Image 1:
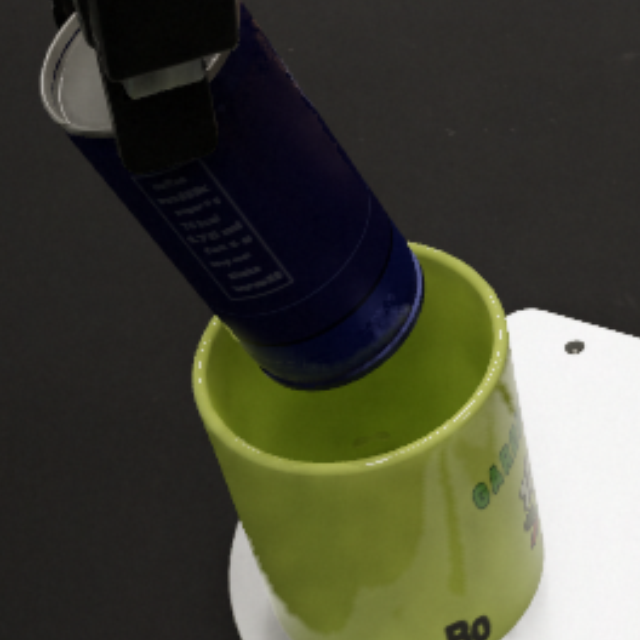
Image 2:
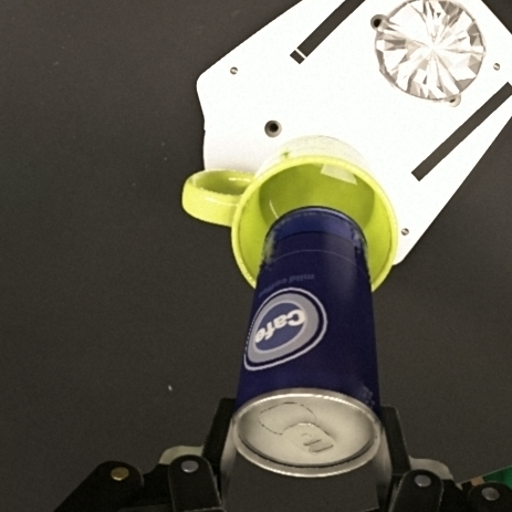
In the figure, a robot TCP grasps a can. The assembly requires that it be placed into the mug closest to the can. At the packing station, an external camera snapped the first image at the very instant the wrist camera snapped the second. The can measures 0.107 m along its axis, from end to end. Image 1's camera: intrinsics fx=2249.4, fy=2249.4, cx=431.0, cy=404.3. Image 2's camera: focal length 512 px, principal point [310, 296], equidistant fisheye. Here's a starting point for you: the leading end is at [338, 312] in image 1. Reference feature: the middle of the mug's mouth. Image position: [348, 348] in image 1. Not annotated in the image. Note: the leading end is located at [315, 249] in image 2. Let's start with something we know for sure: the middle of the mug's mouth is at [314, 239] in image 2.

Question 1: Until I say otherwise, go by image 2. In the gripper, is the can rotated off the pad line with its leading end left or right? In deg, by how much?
0.0 degrees
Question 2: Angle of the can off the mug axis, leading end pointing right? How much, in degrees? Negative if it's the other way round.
0.5
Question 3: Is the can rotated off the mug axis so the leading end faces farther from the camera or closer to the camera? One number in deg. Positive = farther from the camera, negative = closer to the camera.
-15.7
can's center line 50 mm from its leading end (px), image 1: [250, 195]
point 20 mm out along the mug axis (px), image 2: [314, 253]
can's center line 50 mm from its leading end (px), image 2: [312, 322]
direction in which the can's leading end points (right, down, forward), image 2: [0.04, -0.66, 0.75]
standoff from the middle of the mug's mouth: 14 mm
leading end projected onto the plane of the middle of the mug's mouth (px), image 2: [315, 239]
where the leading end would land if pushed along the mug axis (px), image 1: [348, 350]
